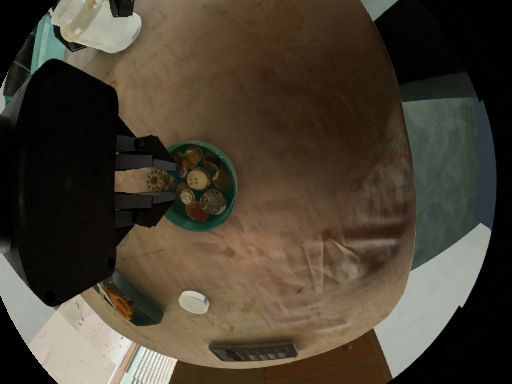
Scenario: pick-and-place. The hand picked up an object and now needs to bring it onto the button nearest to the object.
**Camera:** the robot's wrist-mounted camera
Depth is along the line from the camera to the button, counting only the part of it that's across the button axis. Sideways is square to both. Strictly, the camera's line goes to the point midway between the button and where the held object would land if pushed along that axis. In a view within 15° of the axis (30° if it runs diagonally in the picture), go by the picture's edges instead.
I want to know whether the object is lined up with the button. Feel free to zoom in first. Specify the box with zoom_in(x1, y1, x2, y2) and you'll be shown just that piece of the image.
zoom_in(110, 130, 210, 230)
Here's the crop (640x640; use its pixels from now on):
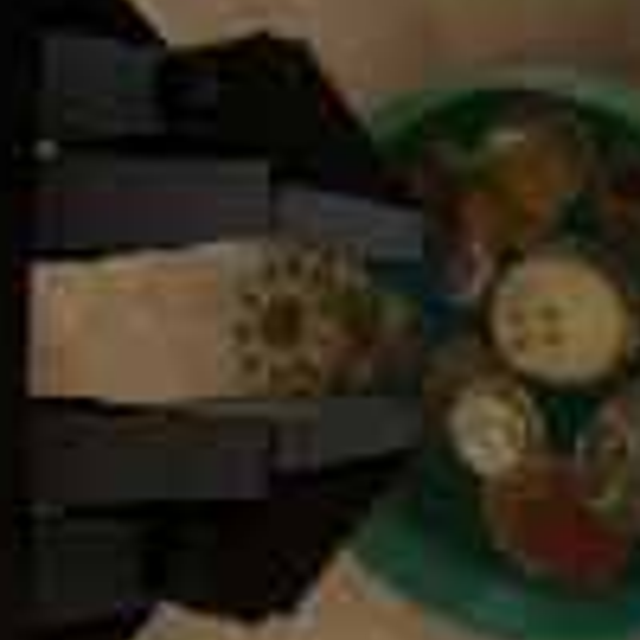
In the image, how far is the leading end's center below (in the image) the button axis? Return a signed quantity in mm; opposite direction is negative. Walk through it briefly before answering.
Leading end at (326,328), button at (373,334)
Gap along the axis ≈ 14.1 mm
Pushed straight on, it lands at (370,303)
Its miss has a component of 27.8 px up in the image
Scale that way ≈ 6.39 px/mm
Offset = 27.8 / 6.39 = 4.4 mm
Answer: -4.4
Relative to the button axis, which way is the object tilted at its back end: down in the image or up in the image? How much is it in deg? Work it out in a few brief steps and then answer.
Leading end at (326,328)
10 mm back along its center line: (289,328)
If it were straight, that would be at (291,347)
The difference has a component of 17.9 px up in the image
At about 7.21 px/mm, that's 17.9 / 7.21 = 2.5 mm
Its back end leans asin(2.5 / 10) = 14° that way, so its leading end points down in the image
Answer: up, 14°
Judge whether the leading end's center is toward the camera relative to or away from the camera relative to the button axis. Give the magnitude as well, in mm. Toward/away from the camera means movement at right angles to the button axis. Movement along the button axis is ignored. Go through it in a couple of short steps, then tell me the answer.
Leading end at (326,328), button at (373,334)
Gap along the axis ≈ 14.1 mm
Pushed straight on, it lands at (370,303)
Its miss has a component of 12.1 px toward the camera
Scale that way ≈ 5.33 px/mm
Offset = 12.1 / 5.33 = 2.3 mm
Answer: toward, 2.3 mm
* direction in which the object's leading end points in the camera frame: [0.05, -0.05, 1.00]
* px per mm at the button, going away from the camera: 5.3
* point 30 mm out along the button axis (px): (273,395)
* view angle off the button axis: 33°
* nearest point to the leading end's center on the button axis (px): (329,360)
